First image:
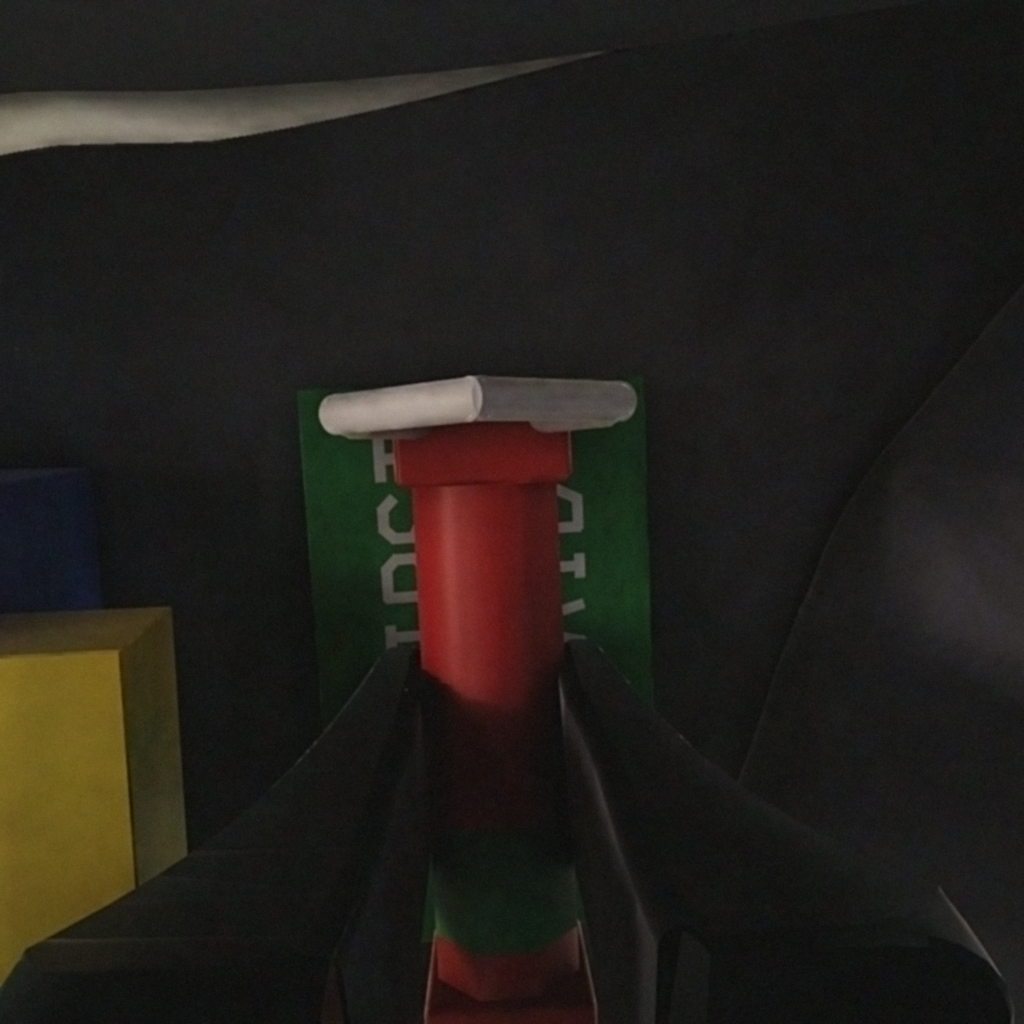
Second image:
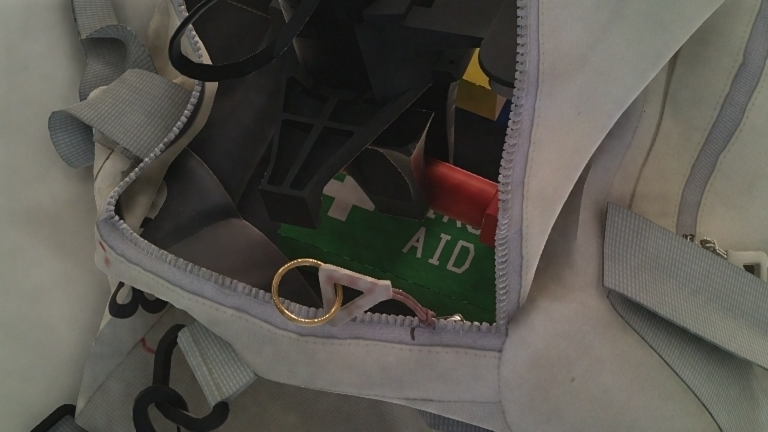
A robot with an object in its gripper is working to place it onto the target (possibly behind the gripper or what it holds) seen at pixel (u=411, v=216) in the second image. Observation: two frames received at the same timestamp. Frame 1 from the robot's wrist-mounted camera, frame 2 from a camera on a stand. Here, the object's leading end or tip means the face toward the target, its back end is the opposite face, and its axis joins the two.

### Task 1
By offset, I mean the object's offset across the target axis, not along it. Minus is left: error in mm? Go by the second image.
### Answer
1.1 mm

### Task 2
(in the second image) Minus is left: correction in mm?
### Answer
-1.1 mm

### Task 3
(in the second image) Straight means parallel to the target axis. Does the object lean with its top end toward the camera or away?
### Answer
away

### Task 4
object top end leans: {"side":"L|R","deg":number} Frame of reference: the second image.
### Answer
{"side":"R","deg":6}

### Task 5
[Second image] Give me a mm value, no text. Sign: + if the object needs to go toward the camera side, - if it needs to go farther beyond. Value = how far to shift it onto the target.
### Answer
0.7

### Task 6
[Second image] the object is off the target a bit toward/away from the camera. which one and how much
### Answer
away, 0.7 mm
